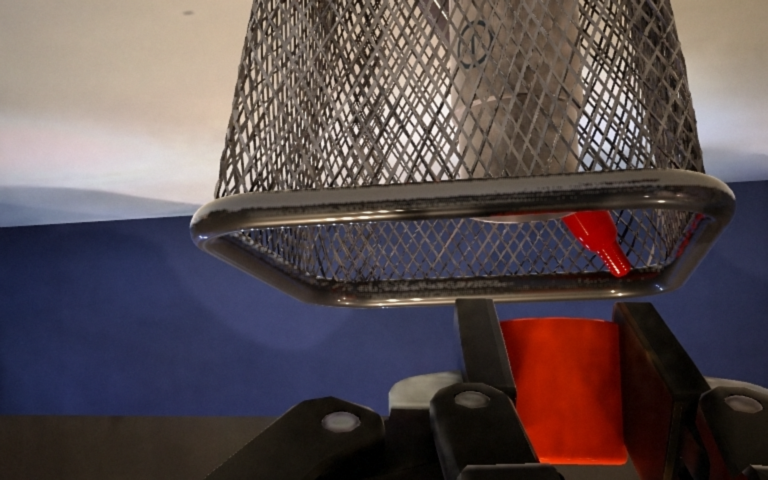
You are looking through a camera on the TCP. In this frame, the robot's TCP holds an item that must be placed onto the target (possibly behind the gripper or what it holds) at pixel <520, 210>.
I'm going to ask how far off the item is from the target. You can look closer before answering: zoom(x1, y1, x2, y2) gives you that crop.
zoom(310, 50, 740, 480)
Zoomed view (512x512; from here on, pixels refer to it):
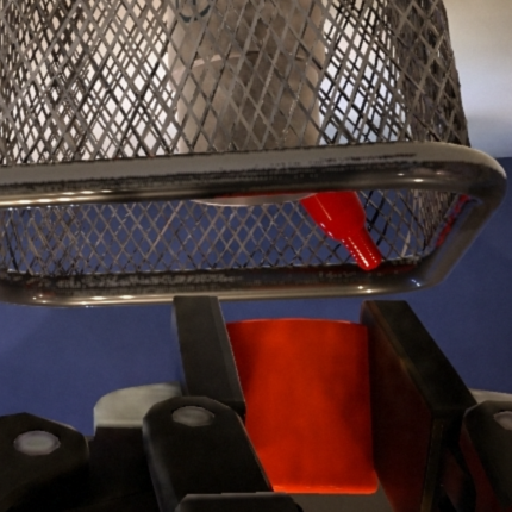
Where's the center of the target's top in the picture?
(250, 190)
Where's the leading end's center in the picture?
(284, 331)
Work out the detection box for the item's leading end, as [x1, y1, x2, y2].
[199, 318, 370, 342]
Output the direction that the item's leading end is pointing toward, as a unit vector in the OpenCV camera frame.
[0.01, -0.97, 0.24]
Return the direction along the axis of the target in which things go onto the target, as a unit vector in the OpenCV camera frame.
[-0.01, -0.98, 0.21]
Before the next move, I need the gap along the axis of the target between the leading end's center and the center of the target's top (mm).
23.5
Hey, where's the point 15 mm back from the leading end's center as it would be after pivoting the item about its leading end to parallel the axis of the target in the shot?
(288, 425)
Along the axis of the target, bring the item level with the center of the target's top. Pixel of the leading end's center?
(277, 190)
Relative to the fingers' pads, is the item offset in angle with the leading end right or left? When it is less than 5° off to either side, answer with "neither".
neither
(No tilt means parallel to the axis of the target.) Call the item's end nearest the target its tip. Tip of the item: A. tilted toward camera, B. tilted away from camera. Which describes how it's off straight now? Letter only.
B
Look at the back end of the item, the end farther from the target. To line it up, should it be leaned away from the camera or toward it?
Away
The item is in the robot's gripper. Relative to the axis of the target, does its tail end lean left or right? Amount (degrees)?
0.6° left
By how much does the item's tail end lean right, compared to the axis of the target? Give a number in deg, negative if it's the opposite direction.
-0.6
